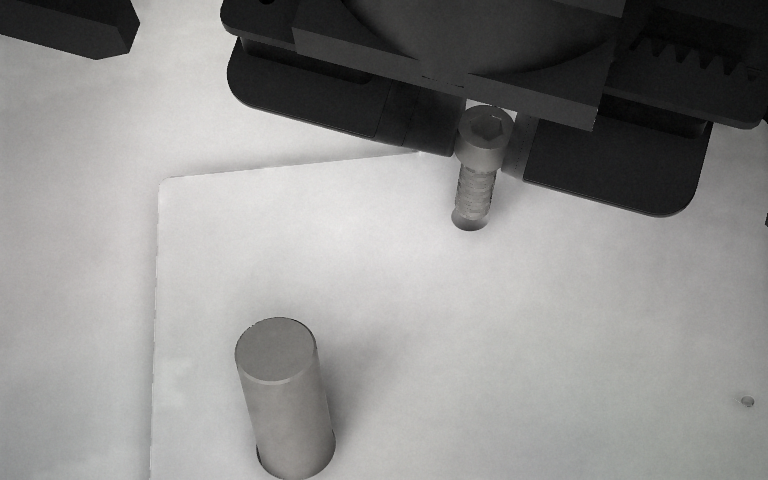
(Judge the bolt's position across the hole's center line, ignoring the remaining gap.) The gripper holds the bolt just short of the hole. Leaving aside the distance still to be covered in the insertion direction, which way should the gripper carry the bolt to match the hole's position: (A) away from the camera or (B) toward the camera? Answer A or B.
A
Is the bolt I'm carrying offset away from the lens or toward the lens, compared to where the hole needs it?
It's offset toward the lens.
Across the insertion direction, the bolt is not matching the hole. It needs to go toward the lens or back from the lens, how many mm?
Back from the lens, 4 mm.
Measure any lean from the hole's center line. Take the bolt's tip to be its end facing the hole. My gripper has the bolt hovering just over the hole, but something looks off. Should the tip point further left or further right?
Further right.
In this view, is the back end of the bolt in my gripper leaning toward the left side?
No
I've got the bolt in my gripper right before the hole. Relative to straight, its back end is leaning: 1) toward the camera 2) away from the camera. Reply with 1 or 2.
1
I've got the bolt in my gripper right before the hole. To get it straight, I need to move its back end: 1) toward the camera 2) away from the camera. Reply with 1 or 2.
2
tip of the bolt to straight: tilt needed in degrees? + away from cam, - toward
-3°
